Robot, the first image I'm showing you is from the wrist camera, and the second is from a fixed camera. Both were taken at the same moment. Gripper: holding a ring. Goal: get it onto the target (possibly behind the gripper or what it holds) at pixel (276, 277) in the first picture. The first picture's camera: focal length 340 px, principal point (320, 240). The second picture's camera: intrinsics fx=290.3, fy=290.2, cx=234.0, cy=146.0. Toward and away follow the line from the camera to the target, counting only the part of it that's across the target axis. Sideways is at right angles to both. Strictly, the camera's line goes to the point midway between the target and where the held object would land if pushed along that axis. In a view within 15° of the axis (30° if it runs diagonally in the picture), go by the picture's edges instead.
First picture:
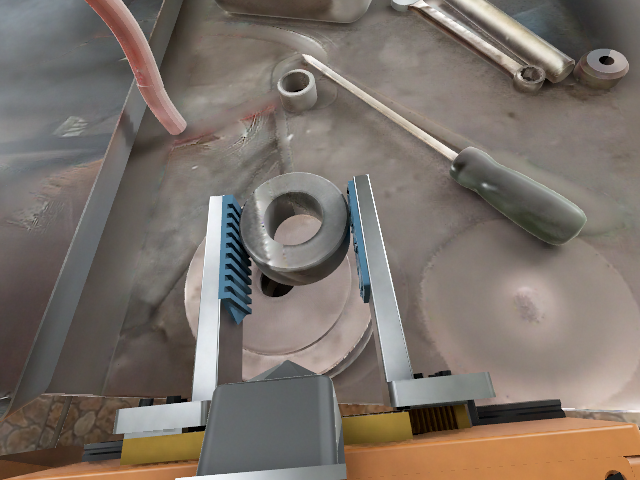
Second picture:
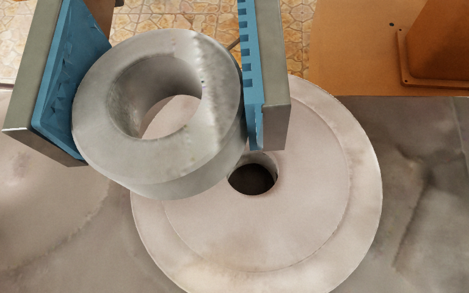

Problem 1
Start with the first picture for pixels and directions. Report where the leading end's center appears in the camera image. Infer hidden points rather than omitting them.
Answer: (300, 238)
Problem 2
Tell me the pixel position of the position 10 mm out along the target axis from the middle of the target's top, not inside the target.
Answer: (271, 270)
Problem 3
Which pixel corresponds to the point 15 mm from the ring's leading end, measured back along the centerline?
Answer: (294, 221)
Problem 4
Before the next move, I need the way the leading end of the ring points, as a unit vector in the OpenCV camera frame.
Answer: [0.11, 0.43, 0.90]
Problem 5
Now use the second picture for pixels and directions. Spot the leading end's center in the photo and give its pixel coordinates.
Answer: (176, 128)
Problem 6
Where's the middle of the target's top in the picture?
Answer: (251, 168)
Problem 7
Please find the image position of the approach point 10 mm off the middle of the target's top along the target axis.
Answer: (250, 159)
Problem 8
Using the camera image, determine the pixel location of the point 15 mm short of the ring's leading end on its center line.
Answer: (159, 101)
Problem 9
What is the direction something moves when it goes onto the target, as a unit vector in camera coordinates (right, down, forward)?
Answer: [0.08, 0.39, 0.92]
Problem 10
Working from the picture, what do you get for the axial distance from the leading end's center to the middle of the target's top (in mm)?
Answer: 42 mm
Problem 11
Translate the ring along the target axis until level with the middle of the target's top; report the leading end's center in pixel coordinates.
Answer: (202, 172)
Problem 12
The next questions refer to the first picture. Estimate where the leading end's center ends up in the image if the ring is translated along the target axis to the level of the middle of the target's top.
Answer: (314, 271)
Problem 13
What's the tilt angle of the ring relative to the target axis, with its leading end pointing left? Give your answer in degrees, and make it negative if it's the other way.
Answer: +1
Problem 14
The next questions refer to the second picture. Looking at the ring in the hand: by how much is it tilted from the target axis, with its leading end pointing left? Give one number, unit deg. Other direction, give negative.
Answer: -1
